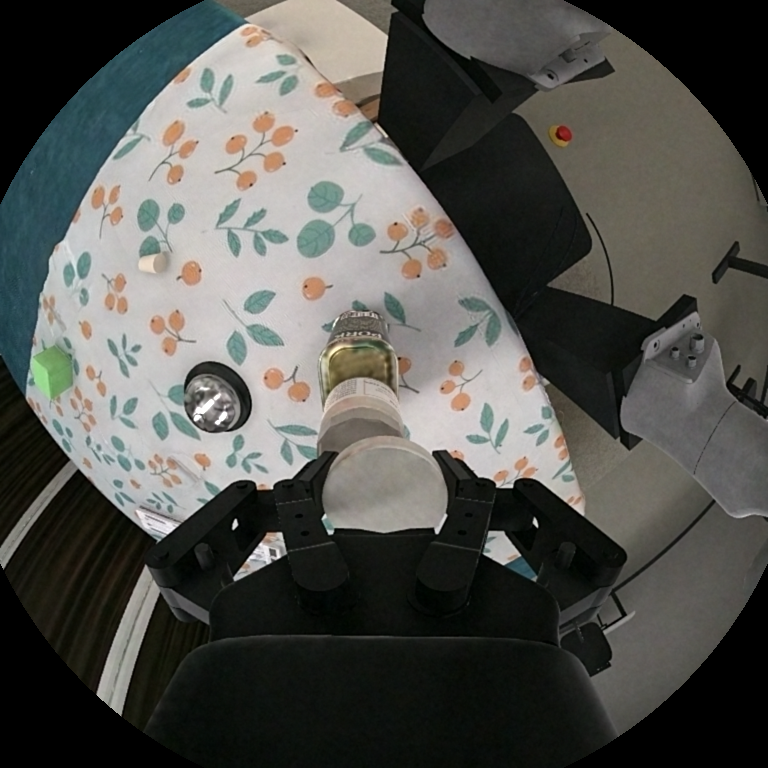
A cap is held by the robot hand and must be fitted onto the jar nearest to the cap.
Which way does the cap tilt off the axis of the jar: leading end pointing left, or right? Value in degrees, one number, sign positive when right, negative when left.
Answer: +4

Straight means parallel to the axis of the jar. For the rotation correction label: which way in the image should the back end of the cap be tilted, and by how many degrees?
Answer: Right, 4°

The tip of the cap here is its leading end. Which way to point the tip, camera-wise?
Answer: Toward the camera.

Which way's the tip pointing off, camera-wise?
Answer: Away from the camera.

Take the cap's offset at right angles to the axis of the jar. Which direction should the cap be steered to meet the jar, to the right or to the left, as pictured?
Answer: It should be steered to the left.

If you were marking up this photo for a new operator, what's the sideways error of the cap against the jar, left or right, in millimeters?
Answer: Right, 10.4 mm

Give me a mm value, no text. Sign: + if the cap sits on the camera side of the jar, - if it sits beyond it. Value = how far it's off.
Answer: -3.0

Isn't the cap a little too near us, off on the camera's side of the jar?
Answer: No

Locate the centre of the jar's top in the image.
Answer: (362, 457)

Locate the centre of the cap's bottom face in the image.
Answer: (385, 490)

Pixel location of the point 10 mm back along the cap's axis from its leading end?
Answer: (384, 501)

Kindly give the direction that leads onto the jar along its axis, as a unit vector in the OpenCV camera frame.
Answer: [-0.06, -0.42, 0.90]

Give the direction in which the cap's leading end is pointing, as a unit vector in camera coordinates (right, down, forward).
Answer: [0.01, -0.17, 0.99]

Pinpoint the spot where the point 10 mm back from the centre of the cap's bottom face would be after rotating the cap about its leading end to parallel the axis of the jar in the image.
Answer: (386, 506)

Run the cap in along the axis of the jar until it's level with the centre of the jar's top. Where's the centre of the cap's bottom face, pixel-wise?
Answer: (382, 460)

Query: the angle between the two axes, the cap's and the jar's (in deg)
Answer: 16
